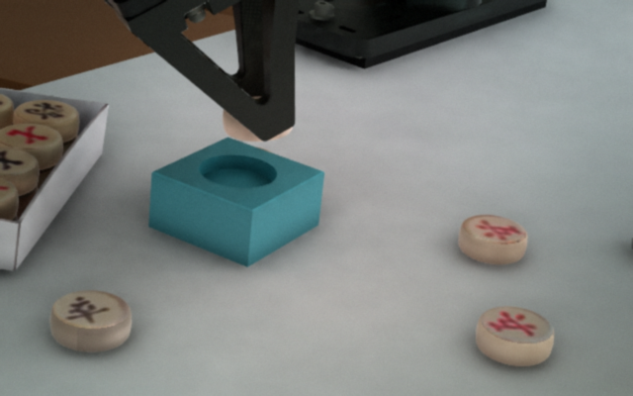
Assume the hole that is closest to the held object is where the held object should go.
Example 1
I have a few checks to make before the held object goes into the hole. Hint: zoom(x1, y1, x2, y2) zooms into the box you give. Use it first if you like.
zoom(160, 80, 350, 270)
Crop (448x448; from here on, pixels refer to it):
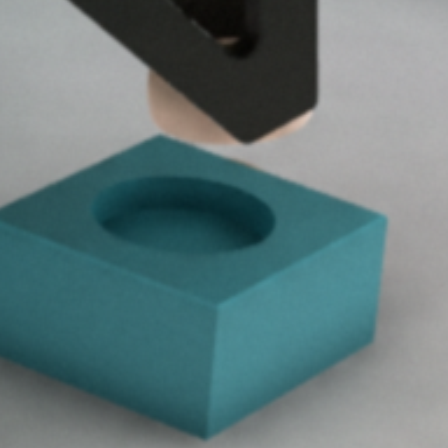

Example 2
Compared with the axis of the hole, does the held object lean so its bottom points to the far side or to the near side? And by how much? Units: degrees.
near side, 2.4°

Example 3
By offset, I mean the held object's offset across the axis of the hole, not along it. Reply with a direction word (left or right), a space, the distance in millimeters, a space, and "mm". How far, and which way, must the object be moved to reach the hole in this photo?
left 6.4 mm

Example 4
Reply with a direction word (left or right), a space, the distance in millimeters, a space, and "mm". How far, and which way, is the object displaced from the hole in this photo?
right 6.4 mm

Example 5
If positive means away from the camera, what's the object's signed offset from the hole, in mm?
+1.9 mm

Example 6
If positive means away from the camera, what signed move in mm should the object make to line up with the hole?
-1.9 mm

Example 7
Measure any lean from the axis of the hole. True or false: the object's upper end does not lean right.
true

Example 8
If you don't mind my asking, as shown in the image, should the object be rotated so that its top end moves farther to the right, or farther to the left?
Its top end should move 6.4° farther to the right.

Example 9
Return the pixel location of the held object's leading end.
(231, 119)

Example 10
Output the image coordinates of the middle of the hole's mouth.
(183, 214)

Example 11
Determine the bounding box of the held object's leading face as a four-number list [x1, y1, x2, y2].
[150, 92, 312, 148]

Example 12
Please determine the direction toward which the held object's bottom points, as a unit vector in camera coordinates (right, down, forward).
[0.01, 0.92, 0.39]

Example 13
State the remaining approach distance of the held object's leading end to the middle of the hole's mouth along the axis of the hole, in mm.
16.5 mm

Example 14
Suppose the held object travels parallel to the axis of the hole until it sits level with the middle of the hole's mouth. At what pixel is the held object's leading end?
(222, 212)
